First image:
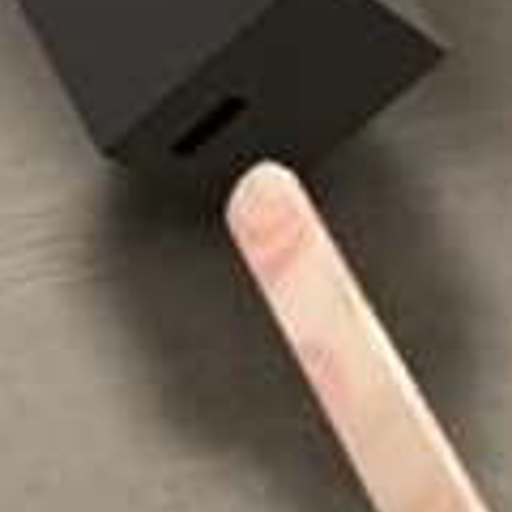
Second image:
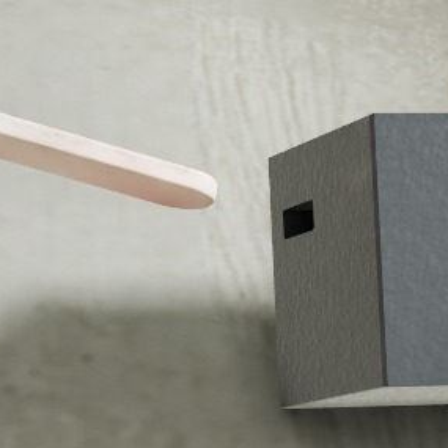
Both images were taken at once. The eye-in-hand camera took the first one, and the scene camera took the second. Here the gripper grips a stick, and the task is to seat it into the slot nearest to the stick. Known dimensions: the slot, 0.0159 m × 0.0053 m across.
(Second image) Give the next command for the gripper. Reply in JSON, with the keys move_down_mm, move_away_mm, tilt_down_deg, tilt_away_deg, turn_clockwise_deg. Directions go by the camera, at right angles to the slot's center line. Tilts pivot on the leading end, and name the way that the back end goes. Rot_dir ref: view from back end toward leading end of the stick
{"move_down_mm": 4.1, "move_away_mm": 2.9, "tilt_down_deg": 15, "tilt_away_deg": 3, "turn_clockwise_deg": 5}

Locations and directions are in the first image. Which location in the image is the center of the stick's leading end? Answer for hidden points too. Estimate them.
[250, 181]

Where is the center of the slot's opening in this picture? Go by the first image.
[208, 127]

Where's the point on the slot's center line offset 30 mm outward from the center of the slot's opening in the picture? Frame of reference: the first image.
[281, 254]

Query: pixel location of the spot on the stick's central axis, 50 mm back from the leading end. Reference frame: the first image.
[355, 374]

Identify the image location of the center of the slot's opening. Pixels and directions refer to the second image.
[298, 219]

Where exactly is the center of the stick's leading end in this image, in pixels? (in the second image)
[212, 197]

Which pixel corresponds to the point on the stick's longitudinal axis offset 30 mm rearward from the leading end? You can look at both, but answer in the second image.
[53, 151]

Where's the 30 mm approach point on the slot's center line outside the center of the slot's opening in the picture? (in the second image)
[135, 221]

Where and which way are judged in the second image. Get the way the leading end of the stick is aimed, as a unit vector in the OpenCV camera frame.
[0.89, 0.25, 0.38]

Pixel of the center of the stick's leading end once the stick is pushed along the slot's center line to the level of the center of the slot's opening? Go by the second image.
[303, 196]

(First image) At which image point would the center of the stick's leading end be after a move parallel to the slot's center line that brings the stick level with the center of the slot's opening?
[209, 109]
